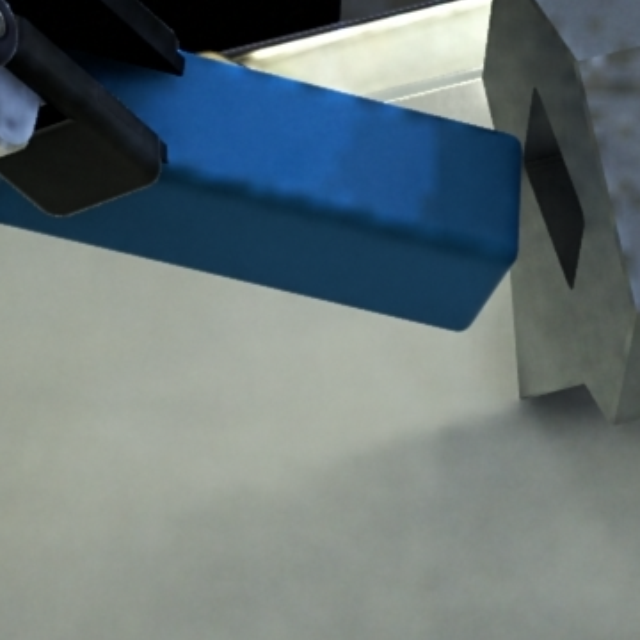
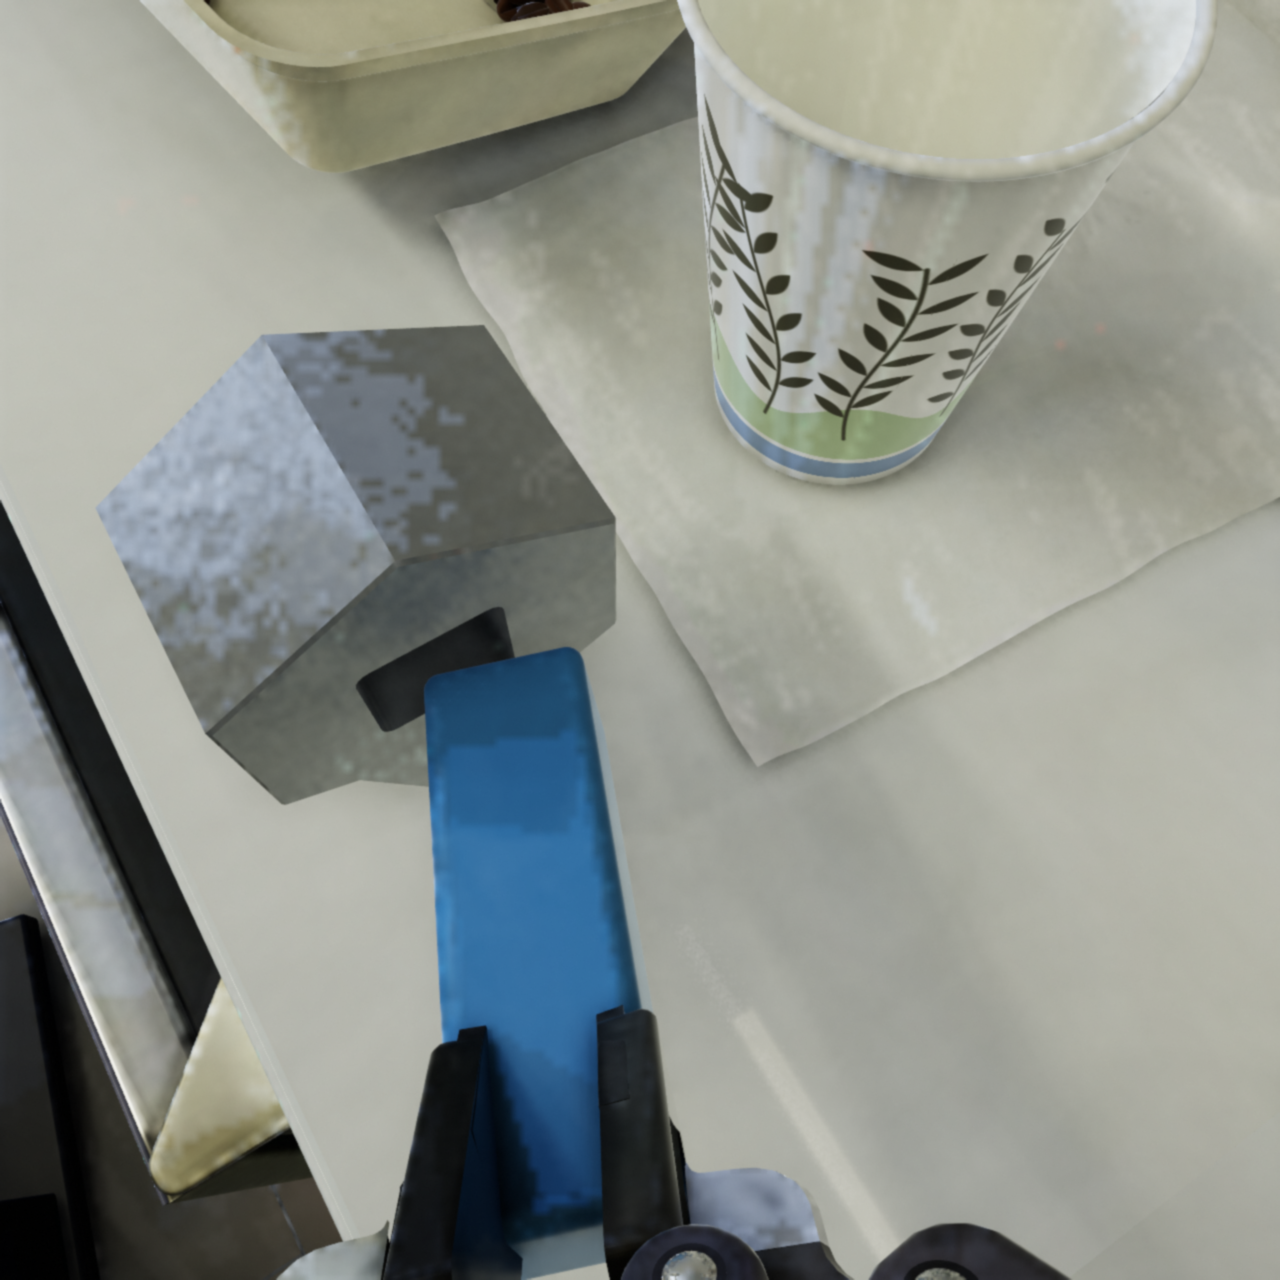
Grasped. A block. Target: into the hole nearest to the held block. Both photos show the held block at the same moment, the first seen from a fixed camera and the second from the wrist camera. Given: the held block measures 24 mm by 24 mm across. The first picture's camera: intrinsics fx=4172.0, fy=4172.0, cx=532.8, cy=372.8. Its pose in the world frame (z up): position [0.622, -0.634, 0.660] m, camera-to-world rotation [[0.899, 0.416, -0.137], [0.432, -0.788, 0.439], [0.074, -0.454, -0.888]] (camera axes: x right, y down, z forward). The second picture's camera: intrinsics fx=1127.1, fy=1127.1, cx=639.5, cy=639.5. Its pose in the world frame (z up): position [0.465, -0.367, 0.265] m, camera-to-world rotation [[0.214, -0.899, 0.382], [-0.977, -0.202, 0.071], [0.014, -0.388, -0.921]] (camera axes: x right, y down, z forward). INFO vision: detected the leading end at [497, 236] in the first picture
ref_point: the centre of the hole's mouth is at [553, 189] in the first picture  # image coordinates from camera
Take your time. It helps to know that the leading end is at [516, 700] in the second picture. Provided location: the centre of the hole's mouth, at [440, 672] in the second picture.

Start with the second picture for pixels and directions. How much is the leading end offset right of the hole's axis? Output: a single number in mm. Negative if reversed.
7.9
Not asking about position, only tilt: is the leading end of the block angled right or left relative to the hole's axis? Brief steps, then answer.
Leading end at [516, 700]
50 mm back along its center line: [553, 1012]
If it were straight, that would be at [689, 986]
The difference has a component of 127.5 px left
At about 7.57 px/mm, that's 127.5 / 7.57 = 16.8 mm
Its back end leans asin(16.8 / 50) = 20° that way, so its leading end points right
Final answer: Right
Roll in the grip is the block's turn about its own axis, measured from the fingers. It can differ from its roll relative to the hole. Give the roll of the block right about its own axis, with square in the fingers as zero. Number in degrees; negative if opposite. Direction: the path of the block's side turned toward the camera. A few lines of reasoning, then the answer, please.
Across its leading end, its midline runs from [442, 716] to [590, 684]
Square in the fingers, that would run from [442, 715] to [591, 685]
So it's rolled about 2° left
Final answer: -2
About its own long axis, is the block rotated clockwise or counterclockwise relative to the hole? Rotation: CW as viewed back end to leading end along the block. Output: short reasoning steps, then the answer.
Across its leading end, its midline runs from [442, 716] to [590, 684]
Matched to the hole, that would run from [441, 714] to [591, 686]
So it's rolled about 3° counterclockwise
Final answer: Counterclockwise
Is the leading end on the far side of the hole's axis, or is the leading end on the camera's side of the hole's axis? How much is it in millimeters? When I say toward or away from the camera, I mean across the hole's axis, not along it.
3.4 mm to the camera's side
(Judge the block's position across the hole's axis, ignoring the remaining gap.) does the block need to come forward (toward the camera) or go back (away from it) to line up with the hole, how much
back, 3.4 mm
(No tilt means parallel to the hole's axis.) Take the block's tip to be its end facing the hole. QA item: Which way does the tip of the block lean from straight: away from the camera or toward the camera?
The tip leans 19° away from the camera.
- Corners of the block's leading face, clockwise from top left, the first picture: [527, 133], [522, 260], [467, 339], [473, 214]
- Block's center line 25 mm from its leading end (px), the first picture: [343, 199]
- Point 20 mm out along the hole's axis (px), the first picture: [431, 219]
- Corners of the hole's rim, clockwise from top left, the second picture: [352, 682], [502, 602], [516, 663], [385, 735]
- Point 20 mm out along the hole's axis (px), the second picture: [500, 775]
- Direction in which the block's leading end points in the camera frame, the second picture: [-0.16, -0.76, 0.63]
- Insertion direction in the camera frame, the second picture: [-0.52, -0.79, 0.32]
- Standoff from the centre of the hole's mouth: 12.0 mm
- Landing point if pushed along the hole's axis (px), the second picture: [480, 639]
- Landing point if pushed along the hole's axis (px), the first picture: [570, 218]
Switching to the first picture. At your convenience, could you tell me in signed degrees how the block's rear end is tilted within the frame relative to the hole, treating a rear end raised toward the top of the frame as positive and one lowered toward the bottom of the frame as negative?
+27°
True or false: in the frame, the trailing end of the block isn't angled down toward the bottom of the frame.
True
